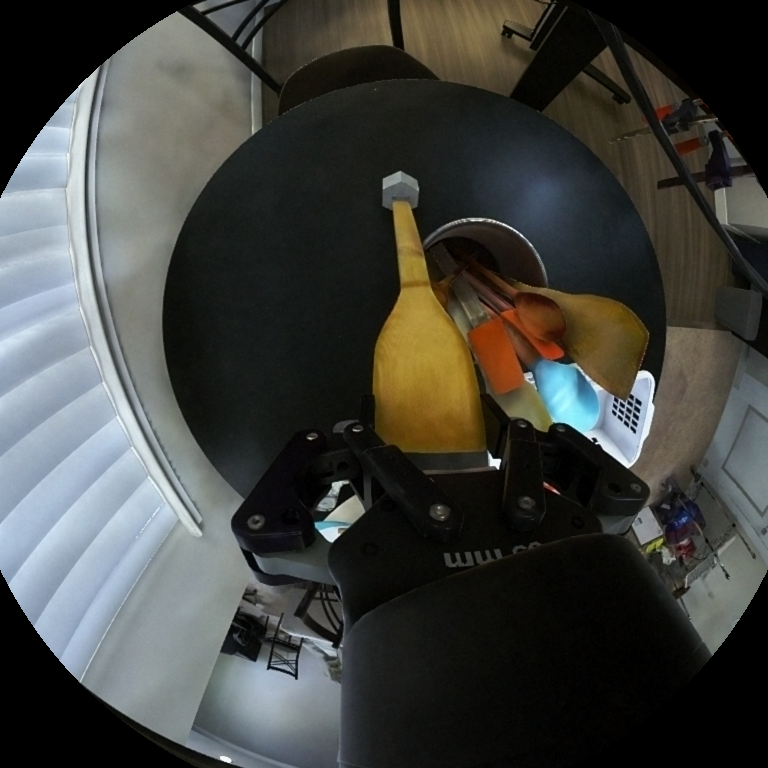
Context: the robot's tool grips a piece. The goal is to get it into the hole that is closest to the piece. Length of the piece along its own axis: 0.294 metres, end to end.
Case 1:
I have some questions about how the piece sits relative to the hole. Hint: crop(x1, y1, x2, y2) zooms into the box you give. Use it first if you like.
crop(330, 160, 430, 260)
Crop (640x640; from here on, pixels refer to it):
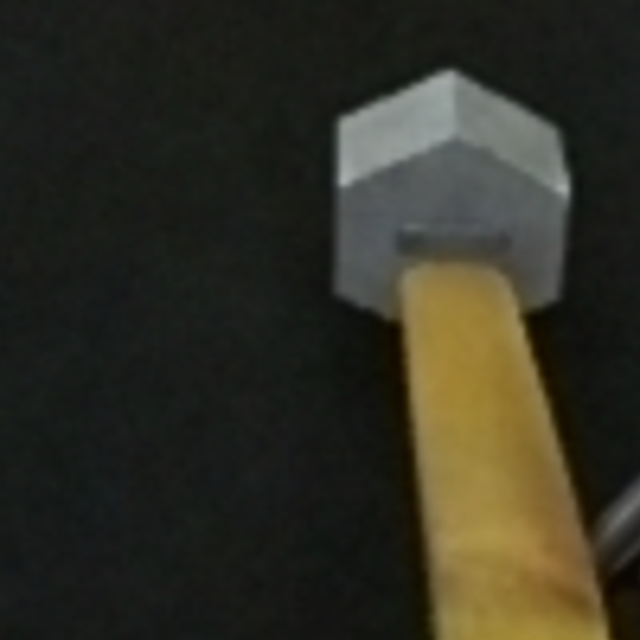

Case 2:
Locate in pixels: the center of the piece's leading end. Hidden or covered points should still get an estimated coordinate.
(452, 274)

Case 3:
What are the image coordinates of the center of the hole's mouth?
(450, 243)

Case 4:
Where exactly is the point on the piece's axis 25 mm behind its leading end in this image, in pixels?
(461, 326)

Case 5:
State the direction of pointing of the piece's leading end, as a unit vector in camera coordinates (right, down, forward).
[-0.02, -0.85, 0.53]

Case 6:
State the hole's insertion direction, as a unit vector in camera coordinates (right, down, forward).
[0.00, -0.91, 0.41]

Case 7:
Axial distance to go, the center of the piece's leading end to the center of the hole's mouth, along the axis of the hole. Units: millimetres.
Unclear at this size: roughly 0 to 28 mm. A closer look would help.

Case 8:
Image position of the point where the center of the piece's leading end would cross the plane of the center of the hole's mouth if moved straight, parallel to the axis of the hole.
(449, 242)

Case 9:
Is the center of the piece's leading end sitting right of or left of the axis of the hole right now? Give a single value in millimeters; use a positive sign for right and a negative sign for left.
-0.2

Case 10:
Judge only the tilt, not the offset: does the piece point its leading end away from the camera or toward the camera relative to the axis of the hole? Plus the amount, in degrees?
8° away
